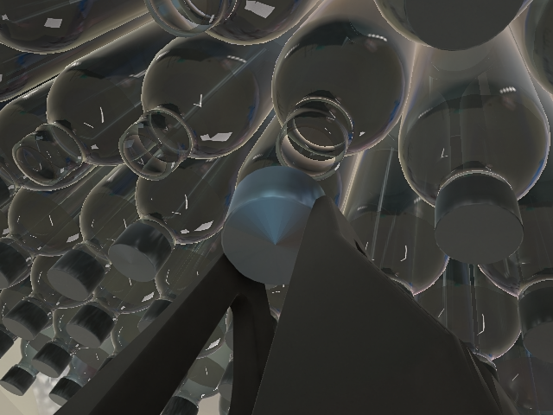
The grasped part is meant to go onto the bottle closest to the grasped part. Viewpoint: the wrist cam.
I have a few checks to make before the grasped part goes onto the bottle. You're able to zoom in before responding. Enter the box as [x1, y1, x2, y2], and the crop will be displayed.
[190, 50, 430, 290]
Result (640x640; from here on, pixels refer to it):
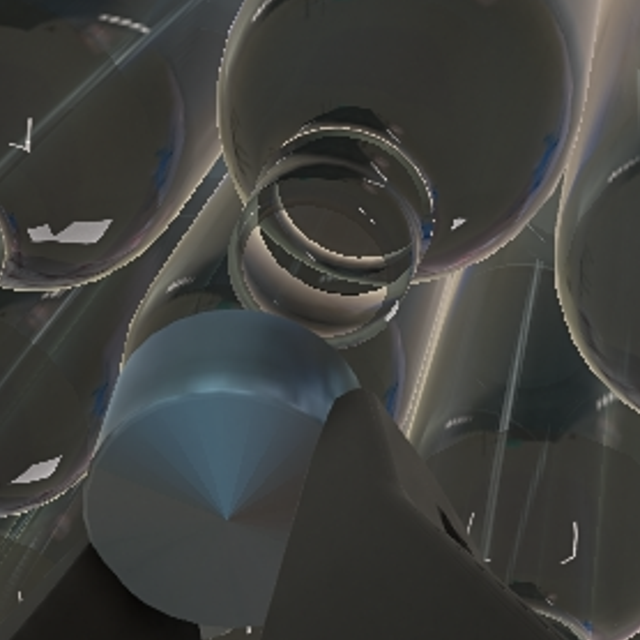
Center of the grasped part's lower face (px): (238, 427)
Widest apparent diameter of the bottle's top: 183 px
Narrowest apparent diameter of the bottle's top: 154 px
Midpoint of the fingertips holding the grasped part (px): (258, 498)
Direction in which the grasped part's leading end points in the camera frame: [0.07, -0.51, 0.85]
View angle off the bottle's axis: 34°
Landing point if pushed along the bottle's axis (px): (318, 259)
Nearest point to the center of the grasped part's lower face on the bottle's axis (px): (233, 442)
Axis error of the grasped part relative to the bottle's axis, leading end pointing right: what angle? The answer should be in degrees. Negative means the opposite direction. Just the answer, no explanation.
-10
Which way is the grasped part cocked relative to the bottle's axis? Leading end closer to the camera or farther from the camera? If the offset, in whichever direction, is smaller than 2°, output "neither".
Farther
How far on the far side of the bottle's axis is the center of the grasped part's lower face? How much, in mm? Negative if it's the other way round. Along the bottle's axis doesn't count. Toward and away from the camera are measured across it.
-2.3
